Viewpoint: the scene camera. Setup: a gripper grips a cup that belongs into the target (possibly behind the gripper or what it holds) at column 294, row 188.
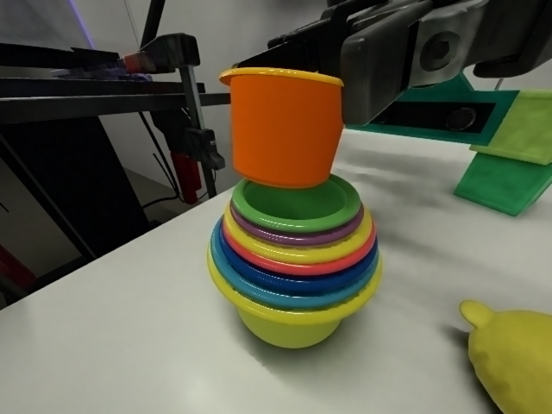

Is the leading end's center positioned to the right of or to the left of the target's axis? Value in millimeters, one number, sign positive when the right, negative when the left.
-6.5
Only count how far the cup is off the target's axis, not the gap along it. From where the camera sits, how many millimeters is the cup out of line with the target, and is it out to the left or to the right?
6.5 mm, to the left
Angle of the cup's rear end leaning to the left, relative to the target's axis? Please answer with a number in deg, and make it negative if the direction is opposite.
-6
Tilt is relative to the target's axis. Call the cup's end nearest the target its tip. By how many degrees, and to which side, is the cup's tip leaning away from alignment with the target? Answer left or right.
6 degrees, left
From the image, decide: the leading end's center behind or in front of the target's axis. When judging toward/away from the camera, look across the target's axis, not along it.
behind
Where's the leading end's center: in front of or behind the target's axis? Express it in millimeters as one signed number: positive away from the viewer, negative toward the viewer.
+4.7
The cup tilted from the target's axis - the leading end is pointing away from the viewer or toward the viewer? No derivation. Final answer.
toward
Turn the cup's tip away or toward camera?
away
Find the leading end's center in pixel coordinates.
[280, 174]
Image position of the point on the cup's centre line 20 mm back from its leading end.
[286, 126]
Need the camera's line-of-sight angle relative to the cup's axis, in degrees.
75
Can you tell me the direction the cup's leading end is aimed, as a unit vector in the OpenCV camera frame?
[-0.11, 0.89, 0.43]
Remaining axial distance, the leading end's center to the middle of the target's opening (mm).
4.5 mm
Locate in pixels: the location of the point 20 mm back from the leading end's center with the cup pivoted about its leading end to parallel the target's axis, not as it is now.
[281, 126]
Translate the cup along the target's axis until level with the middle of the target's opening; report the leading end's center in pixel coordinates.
[280, 183]
